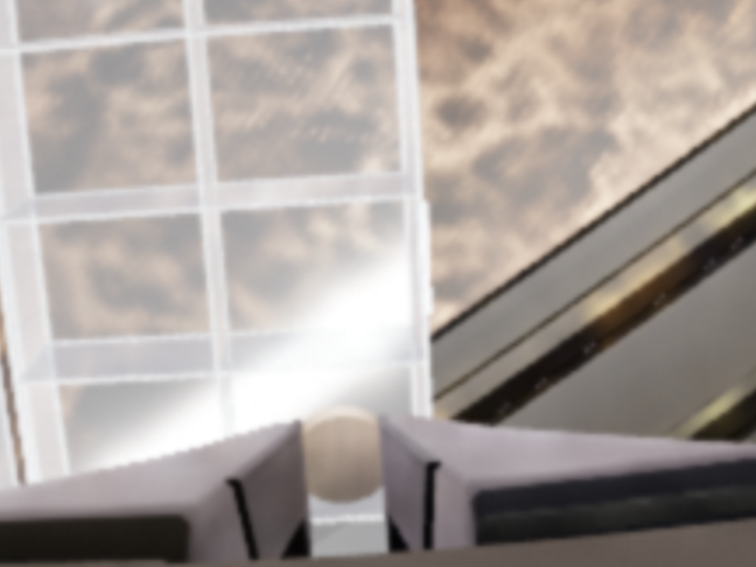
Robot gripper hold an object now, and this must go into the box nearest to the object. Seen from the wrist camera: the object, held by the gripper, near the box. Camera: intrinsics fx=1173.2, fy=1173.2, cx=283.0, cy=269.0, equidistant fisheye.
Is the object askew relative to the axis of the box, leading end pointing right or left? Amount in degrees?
Left, 2°
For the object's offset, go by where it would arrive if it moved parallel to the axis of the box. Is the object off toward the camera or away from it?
away
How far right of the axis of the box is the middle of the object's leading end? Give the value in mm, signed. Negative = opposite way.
3.0
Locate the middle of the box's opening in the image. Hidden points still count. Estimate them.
[316, 286]
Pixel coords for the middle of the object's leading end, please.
[341, 444]
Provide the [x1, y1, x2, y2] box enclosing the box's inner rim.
[205, 198, 423, 371]
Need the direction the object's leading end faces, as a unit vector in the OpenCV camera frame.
[-0.01, -0.39, 0.92]
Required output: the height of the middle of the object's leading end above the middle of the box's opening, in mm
34.0 mm
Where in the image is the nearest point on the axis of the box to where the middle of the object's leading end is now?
[315, 364]
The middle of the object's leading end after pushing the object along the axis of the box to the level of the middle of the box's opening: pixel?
[337, 353]
